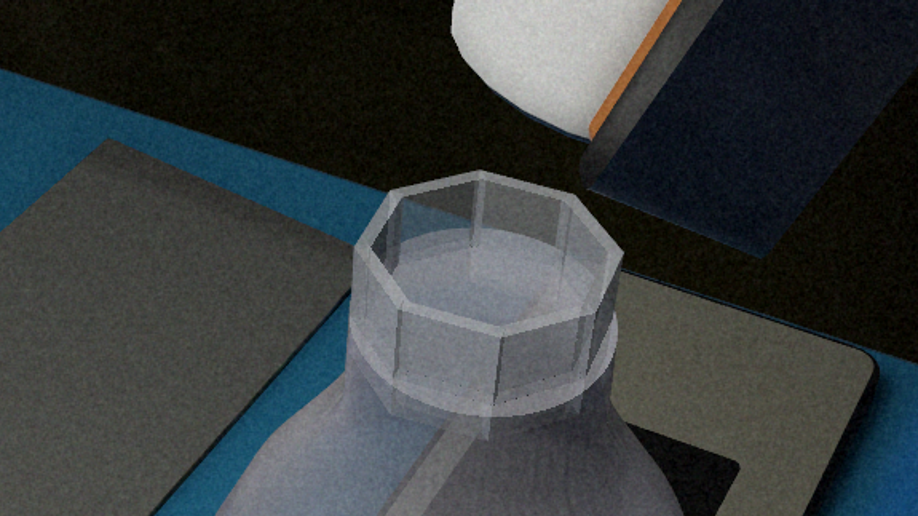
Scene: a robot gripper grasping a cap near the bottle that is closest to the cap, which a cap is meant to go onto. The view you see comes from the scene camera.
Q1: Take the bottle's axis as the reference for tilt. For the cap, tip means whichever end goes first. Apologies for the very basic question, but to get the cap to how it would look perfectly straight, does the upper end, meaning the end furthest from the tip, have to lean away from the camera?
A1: No
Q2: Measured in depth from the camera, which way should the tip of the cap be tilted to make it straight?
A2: Away from the camera
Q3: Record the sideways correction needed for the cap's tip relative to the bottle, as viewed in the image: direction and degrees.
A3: Right, 8°
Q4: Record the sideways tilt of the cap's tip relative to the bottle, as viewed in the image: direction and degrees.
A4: Left, 8°
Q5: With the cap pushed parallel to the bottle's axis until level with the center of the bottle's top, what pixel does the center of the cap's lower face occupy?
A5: [596, 310]
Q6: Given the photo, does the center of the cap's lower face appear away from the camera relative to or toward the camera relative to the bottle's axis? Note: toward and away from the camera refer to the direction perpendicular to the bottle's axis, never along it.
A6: toward
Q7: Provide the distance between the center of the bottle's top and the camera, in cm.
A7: 18.4 cm
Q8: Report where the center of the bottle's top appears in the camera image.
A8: [490, 248]
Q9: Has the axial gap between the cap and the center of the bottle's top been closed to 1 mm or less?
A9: no
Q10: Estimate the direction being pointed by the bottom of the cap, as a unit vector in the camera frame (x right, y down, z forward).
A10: [-0.20, 0.76, 0.62]
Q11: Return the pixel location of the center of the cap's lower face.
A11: [631, 69]
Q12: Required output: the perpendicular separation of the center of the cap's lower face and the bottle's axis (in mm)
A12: 12.4
